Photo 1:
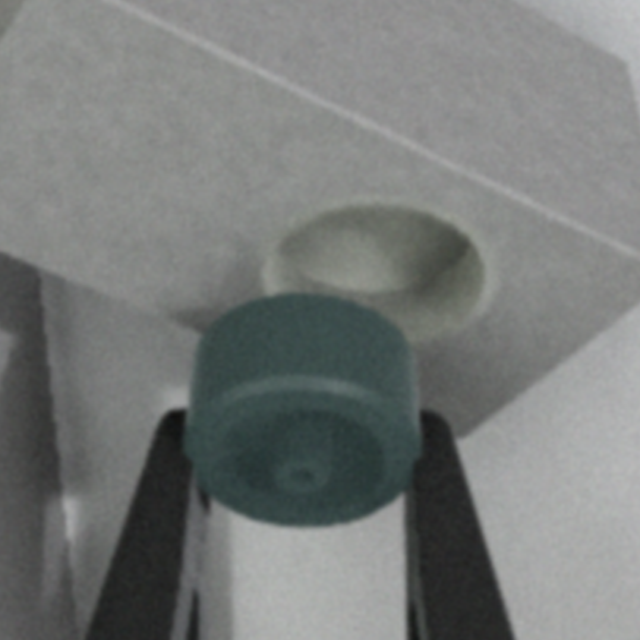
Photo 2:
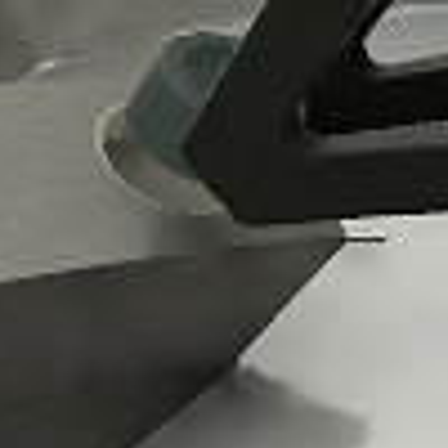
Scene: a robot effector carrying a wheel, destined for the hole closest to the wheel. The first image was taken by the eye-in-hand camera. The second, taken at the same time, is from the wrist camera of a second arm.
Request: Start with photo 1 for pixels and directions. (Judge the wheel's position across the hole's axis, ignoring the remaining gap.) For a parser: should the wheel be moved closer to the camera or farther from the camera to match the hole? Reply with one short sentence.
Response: It should be moved closer to the camera.
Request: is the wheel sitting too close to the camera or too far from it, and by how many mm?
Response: too far from the camera, 1.4 mm
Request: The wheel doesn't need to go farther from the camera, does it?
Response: No, it doesn't.
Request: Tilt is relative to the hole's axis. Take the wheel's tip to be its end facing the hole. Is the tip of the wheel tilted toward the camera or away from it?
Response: away
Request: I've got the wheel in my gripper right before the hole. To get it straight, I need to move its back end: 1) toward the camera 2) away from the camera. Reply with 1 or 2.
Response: 2
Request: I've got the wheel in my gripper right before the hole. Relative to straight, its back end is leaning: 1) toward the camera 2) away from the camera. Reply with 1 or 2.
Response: 1
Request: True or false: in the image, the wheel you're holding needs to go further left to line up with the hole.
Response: False
